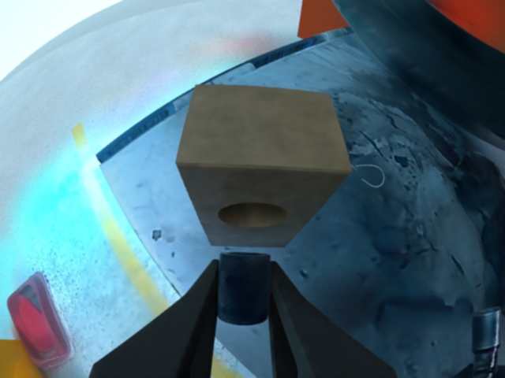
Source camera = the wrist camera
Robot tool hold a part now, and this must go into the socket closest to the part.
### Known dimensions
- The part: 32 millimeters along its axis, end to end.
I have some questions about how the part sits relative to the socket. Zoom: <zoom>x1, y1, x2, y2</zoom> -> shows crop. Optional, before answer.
<zoom>140, 178, 340, 378</zoom>
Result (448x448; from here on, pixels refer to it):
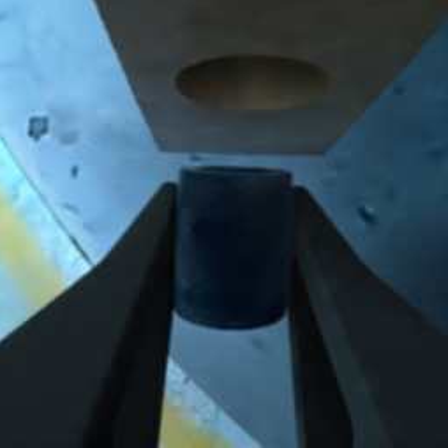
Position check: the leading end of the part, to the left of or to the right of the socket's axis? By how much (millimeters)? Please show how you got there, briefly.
Leading end at (235, 169), socket at (253, 87)
Gap along the axis ≈ 11.5 mm
Pushed straight in, it lands at (236, 117)
Its miss has a component of 17.3 px left
Scale that way ≈ 5.04 px/mm
Offset = 17.3 / 5.04 = 3.4 mm
So: 3.4 mm left
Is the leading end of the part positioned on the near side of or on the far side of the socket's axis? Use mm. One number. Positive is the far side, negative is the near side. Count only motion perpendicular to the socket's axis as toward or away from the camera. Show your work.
Leading end at (235, 169), socket at (253, 87)
Gap along the axis ≈ 11.5 mm
Pushed straight in, it lands at (236, 117)
Its miss has a component of 30.6 px to the far side
Scale that way ≈ 1.57 px/mm
Offset = 30.6 / 1.57 = 19.5 mm
So: 19.5
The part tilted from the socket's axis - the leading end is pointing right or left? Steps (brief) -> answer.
Leading end at (235, 169)
30 mm back along its center line: (230, 304)
If it were straight, that would be at (233, 312)
The difference has a component of 4.1 px left
At about 4.86 px/mm, that's 4.1 / 4.86 = 0.8 mm
Its back end leans asin(0.8 / 30) = 2° that way, so its leading end points right
So: right
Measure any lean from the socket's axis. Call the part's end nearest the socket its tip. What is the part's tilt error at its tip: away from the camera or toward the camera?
The tip is off by 15° toward the camera.
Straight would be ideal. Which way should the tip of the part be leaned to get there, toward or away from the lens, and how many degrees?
Away from the lens, 15°
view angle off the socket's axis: 70°
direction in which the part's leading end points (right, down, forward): [0.04, -0.98, 0.21]
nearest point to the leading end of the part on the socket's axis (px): (253, 149)
